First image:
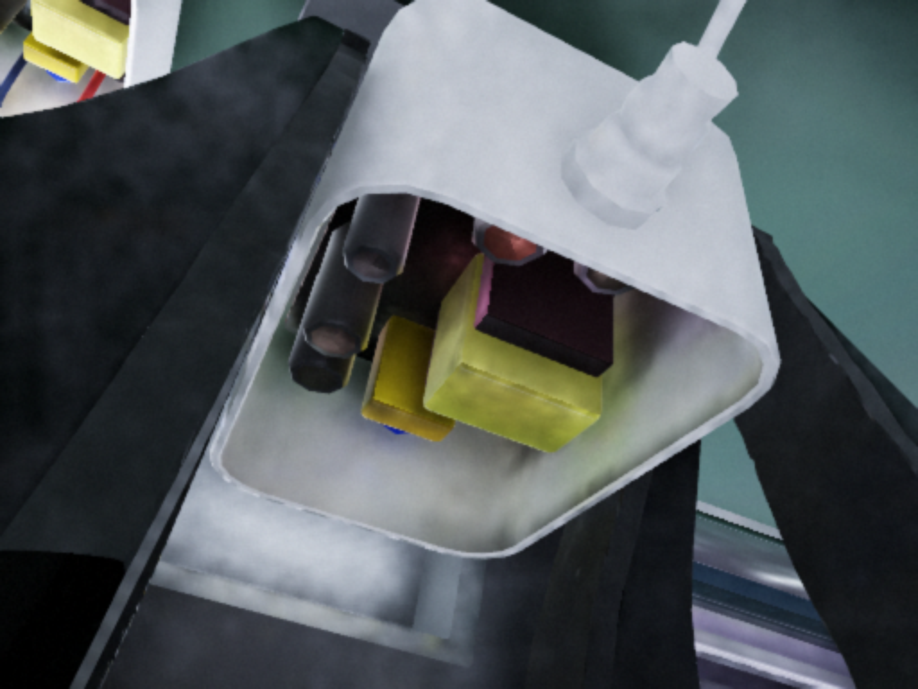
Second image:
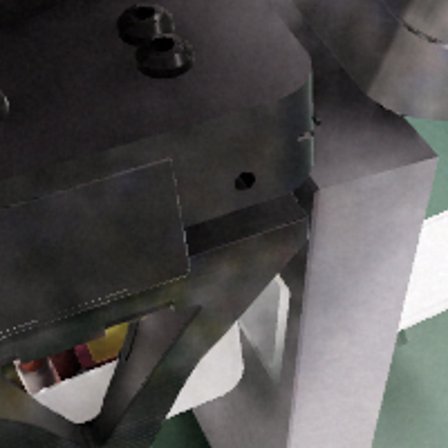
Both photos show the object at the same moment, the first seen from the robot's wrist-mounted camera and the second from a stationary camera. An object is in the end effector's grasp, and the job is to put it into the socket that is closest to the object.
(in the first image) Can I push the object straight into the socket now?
Not yet. Tilt the object's rear end 3.1° to the left and 7.4° toward the bottom of the picture, pivoting on its leading end. Move the object 3.9 mm to the left and 6.4 mm toward the bottom of the picture. Then push it straight in.

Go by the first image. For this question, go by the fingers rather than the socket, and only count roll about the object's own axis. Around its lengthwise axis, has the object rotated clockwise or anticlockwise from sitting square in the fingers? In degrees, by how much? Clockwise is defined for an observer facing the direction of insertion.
0.0°

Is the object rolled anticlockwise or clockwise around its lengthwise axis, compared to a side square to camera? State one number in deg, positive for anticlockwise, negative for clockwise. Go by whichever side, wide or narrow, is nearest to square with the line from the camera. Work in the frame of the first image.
22.2
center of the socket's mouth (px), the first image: x=333, y=488
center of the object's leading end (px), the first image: x=375, y=433
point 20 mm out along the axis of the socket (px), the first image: x=381, y=436
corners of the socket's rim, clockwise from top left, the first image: x=222, y=345, x=486, y=436, x=448, y=639, x=136, y=554
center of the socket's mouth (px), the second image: x=238, y=271
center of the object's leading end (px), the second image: x=219, y=291
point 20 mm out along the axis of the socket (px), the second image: x=141, y=300
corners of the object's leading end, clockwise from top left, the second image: x=184, y=204, x=239, y=302, x=252, y=375, x=201, y=281
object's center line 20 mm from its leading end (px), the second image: x=125, y=327
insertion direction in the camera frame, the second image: [0.88, -0.30, 0.37]
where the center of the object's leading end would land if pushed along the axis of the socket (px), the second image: x=232, y=287
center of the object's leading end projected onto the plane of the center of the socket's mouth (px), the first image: x=368, y=440
